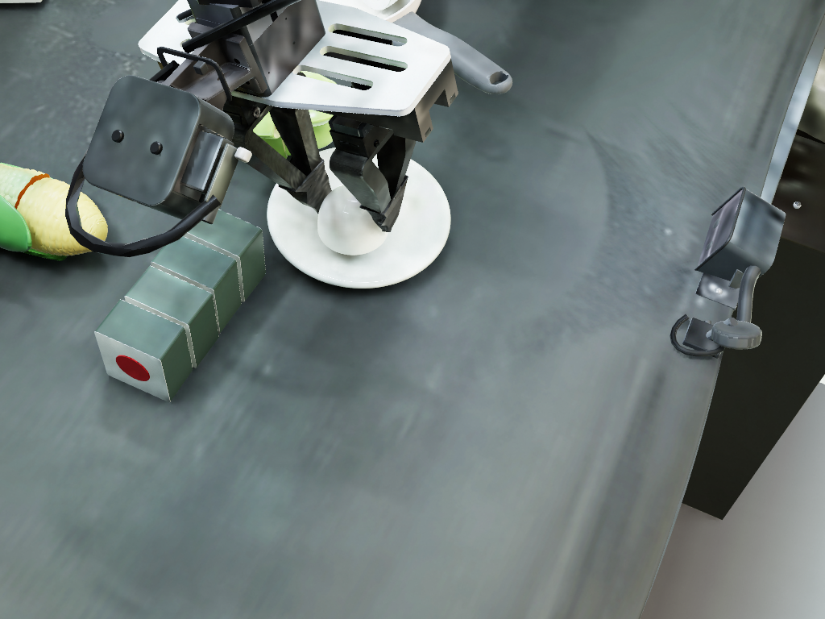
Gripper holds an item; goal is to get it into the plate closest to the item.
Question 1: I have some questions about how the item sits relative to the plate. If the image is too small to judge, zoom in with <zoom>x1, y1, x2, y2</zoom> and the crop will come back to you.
<zoom>170, 20, 540, 390</zoom>
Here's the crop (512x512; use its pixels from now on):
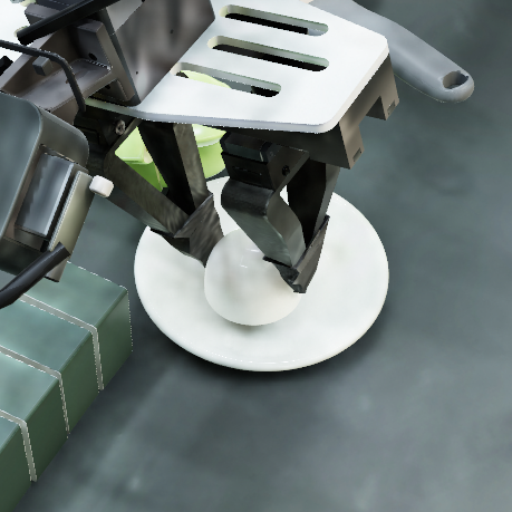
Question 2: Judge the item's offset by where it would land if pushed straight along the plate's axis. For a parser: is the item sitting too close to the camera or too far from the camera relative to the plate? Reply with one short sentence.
It is too close to the camera.
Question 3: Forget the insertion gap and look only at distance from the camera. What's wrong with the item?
Too close to the camera.
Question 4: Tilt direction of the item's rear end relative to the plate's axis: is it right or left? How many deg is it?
1° left
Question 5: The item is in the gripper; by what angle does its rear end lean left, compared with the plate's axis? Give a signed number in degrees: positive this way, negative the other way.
1
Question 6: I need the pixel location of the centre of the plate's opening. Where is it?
(263,266)
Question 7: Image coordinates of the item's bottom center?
(253,288)
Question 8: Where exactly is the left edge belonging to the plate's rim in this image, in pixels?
(148,262)
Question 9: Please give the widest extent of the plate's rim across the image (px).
225
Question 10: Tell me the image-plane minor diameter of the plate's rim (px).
172
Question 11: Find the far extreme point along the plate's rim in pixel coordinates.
(265,182)
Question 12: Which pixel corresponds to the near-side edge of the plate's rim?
(260,357)
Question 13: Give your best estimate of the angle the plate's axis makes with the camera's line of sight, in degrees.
41
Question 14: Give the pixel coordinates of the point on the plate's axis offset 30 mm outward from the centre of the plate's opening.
(265,214)
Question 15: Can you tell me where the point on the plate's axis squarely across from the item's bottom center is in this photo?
(263,263)
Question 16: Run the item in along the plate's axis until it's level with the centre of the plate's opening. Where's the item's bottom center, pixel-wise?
(253,291)
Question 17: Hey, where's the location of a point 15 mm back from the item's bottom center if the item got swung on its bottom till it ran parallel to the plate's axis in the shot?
(254,263)
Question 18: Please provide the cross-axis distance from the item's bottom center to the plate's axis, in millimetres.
13.4
